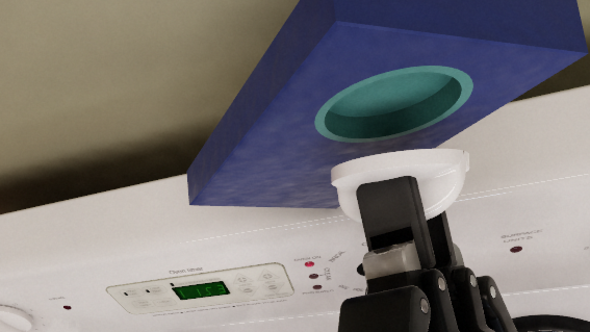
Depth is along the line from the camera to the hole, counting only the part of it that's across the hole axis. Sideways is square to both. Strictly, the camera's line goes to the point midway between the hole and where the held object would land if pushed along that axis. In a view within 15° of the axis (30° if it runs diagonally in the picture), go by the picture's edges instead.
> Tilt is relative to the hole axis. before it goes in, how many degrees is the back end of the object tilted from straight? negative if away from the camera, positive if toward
-10°
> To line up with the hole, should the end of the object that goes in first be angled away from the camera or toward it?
away
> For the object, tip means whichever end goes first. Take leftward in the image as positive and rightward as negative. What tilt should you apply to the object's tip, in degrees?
6°
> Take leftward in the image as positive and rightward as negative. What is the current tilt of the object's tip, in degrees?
-6°
